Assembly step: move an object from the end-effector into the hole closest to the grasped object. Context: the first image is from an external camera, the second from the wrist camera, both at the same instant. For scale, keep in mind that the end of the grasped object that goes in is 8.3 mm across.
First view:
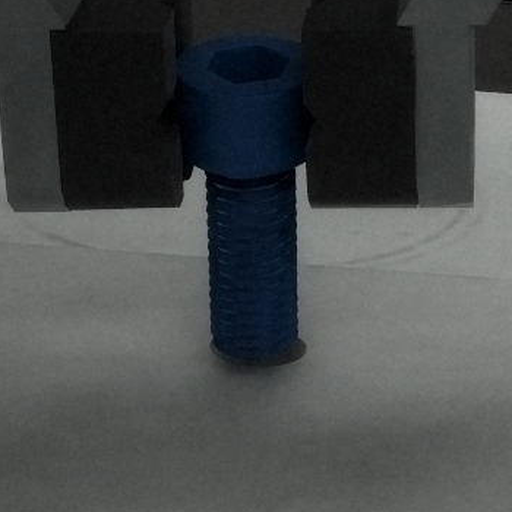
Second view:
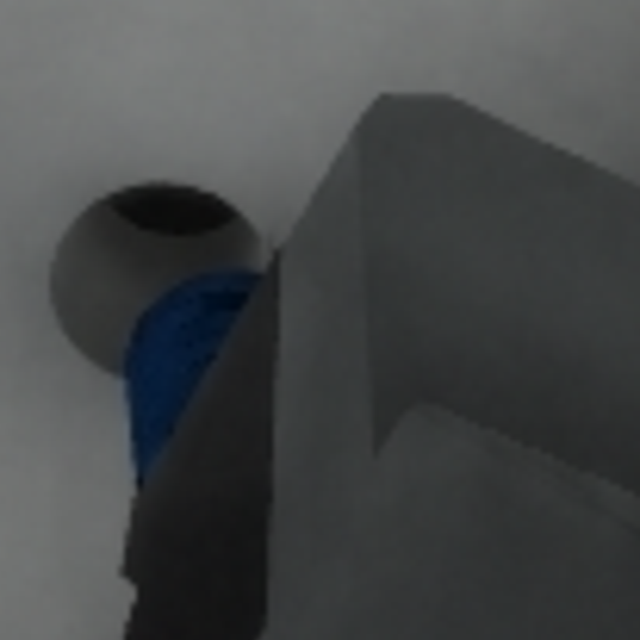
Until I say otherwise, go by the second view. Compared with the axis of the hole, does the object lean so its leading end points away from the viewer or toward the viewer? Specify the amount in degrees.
Toward, 7°
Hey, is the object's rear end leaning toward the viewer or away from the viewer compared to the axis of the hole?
Away
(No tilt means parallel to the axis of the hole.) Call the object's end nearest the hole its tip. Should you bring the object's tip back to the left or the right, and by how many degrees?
The right, 8°
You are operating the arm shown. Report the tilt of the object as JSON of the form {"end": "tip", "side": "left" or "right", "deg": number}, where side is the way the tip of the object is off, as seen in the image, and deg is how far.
{"end": "tip", "side": "left", "deg": 8}
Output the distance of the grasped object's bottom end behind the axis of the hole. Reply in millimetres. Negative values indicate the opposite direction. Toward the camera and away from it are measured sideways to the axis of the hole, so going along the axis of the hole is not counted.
1.3
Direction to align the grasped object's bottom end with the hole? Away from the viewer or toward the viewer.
Toward
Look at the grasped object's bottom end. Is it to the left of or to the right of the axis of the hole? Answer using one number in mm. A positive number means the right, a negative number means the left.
2.9
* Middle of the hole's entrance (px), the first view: (258, 345)
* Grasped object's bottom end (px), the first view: (254, 335)
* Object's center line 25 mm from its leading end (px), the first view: (247, 98)
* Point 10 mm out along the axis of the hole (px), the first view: (263, 248)
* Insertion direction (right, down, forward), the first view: [-0.08, 0.96, 0.28]
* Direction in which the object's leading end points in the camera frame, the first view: [-0.02, 0.90, 0.44]
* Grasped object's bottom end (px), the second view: (226, 350)
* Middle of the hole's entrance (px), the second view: (161, 286)
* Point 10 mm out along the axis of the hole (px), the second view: (144, 416)
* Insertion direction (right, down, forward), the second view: [-0.04, -0.26, 0.97]
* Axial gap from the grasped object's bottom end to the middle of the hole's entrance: 2.4 mm
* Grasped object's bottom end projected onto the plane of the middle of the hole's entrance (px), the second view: (228, 321)
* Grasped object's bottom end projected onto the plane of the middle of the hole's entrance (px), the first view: (253, 359)
